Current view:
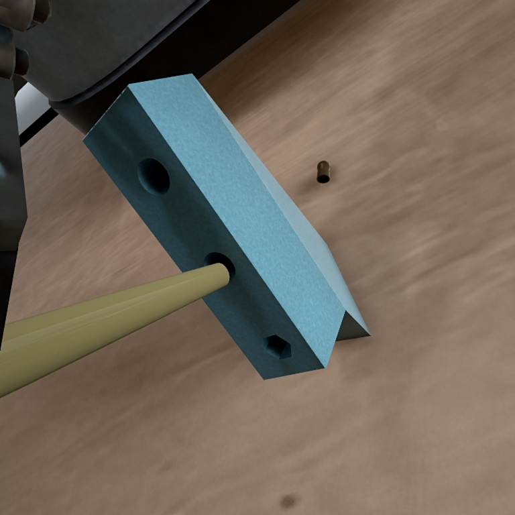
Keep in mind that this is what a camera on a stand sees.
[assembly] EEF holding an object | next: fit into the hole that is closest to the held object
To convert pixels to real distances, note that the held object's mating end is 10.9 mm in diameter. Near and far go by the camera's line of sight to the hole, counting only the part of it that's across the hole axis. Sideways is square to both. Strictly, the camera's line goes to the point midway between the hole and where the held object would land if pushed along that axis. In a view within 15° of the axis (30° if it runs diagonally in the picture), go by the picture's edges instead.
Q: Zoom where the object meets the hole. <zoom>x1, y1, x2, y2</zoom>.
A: <zoom>130, 240, 270, 380</zoom>
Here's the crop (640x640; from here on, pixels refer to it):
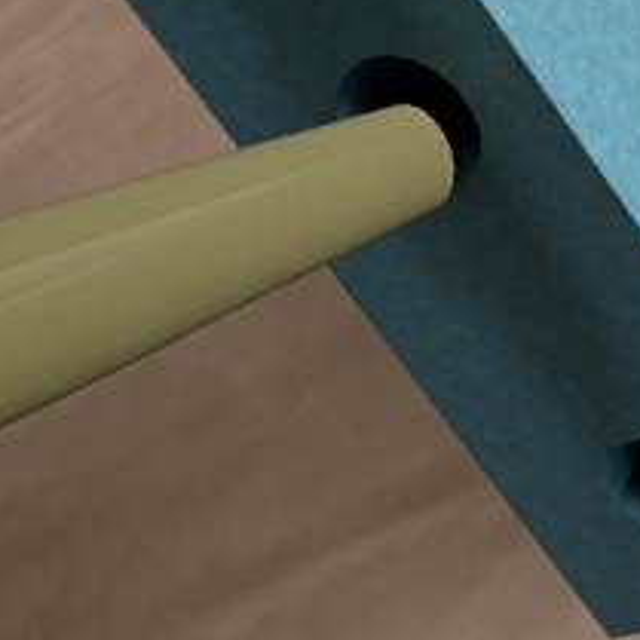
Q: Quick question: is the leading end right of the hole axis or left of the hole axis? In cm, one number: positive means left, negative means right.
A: -0.19
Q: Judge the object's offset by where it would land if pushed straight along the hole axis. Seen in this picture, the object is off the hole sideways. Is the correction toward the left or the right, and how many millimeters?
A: Toward the left, 1.9 mm
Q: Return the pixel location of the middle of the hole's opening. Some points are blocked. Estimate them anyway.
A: (407, 128)
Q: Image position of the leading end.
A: (413, 157)
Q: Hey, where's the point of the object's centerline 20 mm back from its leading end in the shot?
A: (209, 237)
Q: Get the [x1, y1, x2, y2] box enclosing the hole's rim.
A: [336, 55, 482, 197]
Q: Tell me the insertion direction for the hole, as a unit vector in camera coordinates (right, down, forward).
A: [0.39, -0.49, 0.78]
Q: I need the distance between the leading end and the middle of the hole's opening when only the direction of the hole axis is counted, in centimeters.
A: 0.16
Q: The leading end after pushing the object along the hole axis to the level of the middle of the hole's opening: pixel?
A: (422, 147)
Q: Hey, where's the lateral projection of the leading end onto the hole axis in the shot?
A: (398, 138)
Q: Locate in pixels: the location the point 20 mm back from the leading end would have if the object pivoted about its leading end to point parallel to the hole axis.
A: (274, 311)
